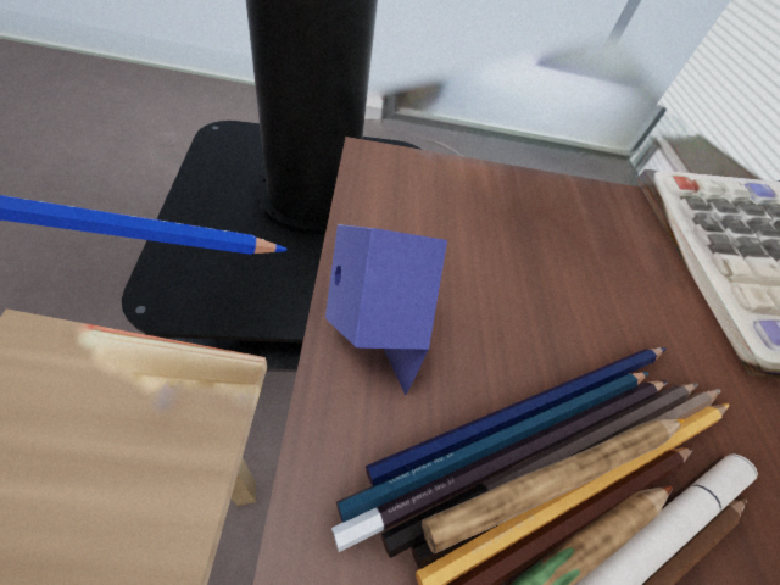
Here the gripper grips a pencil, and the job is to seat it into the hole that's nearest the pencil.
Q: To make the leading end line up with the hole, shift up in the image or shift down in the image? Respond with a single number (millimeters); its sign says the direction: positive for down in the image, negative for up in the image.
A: +7.3

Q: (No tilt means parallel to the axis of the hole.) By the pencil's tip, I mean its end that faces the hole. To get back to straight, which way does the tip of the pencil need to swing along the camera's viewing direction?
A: Toward the camera

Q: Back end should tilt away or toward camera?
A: away

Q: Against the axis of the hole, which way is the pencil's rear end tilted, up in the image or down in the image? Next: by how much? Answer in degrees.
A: 1° up

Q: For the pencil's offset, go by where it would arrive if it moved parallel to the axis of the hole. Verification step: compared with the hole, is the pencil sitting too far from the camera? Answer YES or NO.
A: YES

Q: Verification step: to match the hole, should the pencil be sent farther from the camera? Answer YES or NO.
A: NO

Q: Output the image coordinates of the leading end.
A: (286, 249)

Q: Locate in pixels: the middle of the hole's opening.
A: (337, 275)

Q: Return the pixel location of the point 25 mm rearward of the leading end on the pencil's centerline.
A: (210, 238)

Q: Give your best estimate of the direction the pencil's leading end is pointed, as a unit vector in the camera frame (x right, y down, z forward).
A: [0.88, 0.10, 0.47]

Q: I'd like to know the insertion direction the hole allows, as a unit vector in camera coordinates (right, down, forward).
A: [0.90, 0.08, 0.43]

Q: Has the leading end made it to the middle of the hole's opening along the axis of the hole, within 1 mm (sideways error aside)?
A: no

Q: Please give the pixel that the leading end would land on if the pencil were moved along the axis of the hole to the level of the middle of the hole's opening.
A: (334, 255)
